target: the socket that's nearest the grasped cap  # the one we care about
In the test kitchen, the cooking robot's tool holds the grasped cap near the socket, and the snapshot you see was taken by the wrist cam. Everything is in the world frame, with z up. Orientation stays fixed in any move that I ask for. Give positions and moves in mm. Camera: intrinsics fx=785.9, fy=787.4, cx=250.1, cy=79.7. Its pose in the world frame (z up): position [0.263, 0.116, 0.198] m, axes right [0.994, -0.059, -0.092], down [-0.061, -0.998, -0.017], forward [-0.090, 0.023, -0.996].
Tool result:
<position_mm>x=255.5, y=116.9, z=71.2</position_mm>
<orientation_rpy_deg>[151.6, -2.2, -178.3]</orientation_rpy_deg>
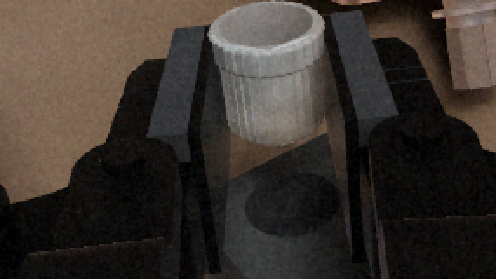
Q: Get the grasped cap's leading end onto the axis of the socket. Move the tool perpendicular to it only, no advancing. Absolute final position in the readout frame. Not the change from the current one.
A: x=255.3, y=117.8, z=69.7
